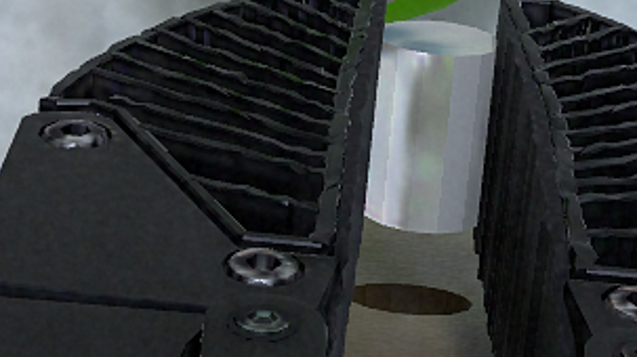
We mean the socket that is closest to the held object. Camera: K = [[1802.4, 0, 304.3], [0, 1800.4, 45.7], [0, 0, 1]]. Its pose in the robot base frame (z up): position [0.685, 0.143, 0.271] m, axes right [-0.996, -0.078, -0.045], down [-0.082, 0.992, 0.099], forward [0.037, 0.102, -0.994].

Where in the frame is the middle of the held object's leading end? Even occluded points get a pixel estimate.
(420, 213)

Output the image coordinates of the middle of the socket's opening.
(407, 298)

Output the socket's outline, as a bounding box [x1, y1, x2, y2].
[343, 282, 472, 315]

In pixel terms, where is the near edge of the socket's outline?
(406, 314)

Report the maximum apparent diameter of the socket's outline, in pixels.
130 px

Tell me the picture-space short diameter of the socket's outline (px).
30 px

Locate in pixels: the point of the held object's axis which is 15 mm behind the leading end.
(434, 74)

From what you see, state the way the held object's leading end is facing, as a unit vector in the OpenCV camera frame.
[-0.08, 0.96, 0.27]

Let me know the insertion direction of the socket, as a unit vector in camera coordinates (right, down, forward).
[-0.08, 0.99, 0.10]

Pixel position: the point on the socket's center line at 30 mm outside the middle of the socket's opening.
(432, 15)

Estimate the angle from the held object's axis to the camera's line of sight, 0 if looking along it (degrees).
70°

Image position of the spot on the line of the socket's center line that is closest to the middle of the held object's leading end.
(415, 209)

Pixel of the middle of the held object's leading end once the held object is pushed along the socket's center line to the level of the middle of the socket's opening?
(412, 304)

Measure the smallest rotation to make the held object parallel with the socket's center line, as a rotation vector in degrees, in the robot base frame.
[10, 0, 1]

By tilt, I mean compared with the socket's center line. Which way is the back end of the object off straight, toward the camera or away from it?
Toward the camera, by 10°.

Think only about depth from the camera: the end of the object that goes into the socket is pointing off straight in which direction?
Away from the camera

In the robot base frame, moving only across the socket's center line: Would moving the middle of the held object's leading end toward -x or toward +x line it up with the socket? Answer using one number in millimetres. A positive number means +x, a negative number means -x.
0.5

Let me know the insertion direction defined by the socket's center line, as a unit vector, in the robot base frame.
[0.00, 1.00, 0.00]

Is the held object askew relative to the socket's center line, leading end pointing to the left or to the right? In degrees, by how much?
left, 1°

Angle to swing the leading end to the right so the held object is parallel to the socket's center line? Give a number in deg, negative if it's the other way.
1
